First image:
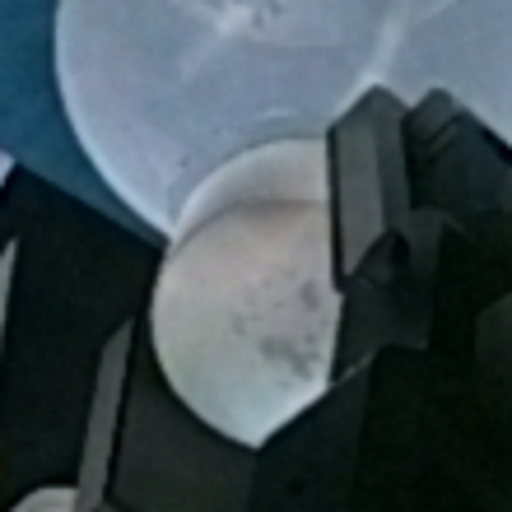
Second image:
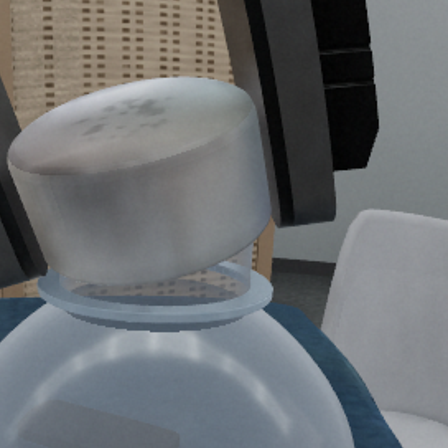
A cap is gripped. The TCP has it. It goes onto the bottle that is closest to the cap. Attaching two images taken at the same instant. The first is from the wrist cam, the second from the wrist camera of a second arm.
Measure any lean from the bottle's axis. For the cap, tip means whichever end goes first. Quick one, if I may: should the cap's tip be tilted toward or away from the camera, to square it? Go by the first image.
Toward

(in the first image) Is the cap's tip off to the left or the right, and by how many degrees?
The right, 4°

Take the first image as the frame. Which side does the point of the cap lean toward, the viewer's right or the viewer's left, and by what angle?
The viewer's right, 4°

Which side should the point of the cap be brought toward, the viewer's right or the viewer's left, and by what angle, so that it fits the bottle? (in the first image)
The viewer's left, 4°
